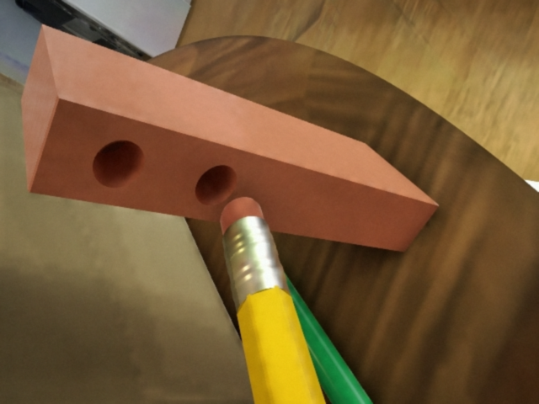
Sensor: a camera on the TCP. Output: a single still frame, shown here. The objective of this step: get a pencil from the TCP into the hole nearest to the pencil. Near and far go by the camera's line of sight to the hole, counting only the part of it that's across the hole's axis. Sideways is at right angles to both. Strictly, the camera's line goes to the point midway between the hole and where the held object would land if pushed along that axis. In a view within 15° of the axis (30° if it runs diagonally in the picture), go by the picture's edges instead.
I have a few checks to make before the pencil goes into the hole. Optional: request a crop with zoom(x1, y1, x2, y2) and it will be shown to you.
zoom(120, 60, 430, 370)
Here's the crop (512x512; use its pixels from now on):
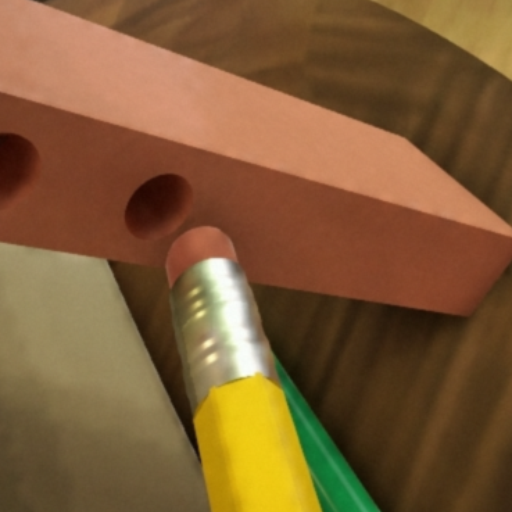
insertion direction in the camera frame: [-0.42, -0.57, 0.70]
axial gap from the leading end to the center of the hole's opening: 11.1 mm
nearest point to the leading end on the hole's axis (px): (198, 270)
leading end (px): (197, 249)
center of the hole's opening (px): (159, 207)
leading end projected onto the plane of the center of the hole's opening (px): (157, 187)

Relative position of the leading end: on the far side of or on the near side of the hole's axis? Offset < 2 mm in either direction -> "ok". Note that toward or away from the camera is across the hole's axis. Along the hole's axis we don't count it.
near side

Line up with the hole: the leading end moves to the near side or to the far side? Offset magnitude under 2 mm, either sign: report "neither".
far side
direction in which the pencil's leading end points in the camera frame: [-0.22, -0.63, 0.74]
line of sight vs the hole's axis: 39.7°

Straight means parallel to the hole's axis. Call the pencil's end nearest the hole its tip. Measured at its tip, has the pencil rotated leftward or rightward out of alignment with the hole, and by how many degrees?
Rightward, 11.8°

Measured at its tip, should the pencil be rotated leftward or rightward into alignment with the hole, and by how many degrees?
Leftward, 11.8°
